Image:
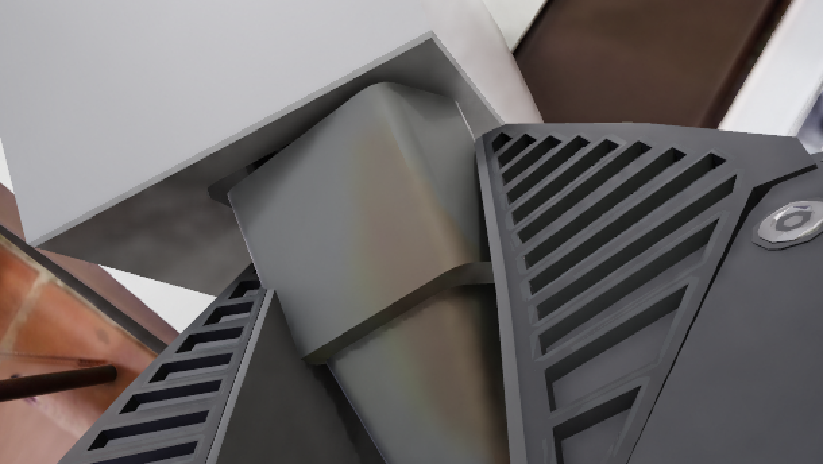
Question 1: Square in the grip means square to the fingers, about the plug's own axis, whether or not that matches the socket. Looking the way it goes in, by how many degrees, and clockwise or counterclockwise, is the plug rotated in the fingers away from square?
It's rotated 15° counterclockwise away from square.

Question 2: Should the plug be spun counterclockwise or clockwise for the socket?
Clockwise

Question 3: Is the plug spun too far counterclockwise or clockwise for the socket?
Counterclockwise

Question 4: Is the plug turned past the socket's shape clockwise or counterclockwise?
counterclockwise

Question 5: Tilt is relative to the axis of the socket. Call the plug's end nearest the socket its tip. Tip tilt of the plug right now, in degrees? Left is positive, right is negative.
+3°

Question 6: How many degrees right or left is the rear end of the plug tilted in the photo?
3° right.

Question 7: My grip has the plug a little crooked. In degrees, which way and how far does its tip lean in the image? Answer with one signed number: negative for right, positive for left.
3°

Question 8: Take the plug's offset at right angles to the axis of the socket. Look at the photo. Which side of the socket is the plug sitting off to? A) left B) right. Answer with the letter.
B

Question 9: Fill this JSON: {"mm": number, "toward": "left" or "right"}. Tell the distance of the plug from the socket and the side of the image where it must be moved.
{"mm": 2, "toward": "left"}

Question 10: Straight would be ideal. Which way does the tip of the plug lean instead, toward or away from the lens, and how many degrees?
Toward the lens, 2°

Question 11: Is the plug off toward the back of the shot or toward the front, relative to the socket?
Toward the front

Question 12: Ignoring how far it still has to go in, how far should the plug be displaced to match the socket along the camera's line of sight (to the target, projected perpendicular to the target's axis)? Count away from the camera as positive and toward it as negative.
+5 mm

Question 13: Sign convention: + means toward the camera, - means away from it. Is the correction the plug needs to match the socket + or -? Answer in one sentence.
The correction is -.
